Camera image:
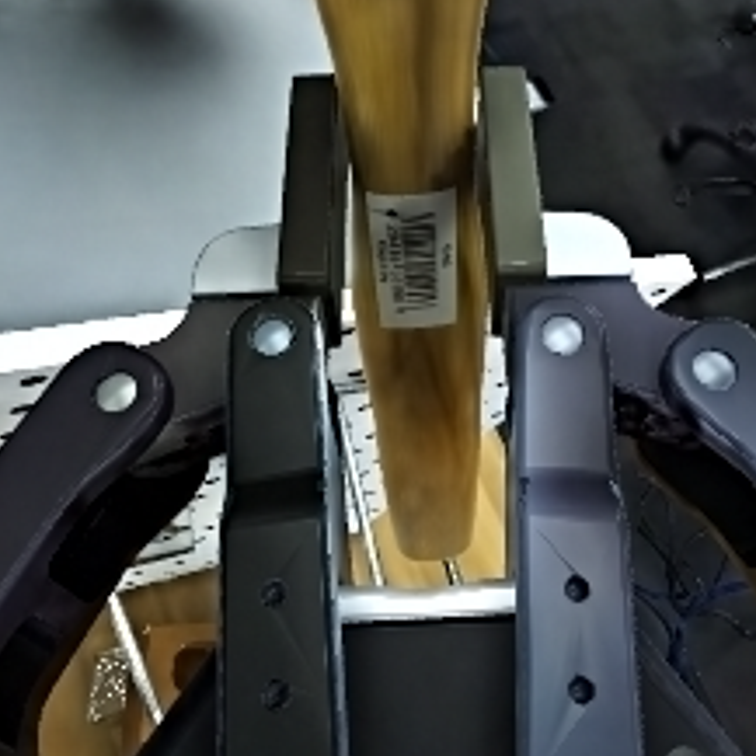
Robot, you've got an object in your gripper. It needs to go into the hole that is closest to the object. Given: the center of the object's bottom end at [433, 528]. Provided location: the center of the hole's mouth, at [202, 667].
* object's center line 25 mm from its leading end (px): [432, 508]
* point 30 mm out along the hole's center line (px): [216, 659]
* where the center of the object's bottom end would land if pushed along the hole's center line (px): [203, 667]
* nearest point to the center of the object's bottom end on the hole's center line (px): [433, 528]
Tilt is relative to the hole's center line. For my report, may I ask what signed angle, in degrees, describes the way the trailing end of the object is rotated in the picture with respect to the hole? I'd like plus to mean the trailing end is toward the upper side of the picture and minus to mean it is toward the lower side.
+13°
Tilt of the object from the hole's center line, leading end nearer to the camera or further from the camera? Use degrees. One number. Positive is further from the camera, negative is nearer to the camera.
23
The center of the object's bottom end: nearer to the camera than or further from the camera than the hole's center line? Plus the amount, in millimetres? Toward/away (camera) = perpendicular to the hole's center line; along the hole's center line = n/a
0.3 mm further
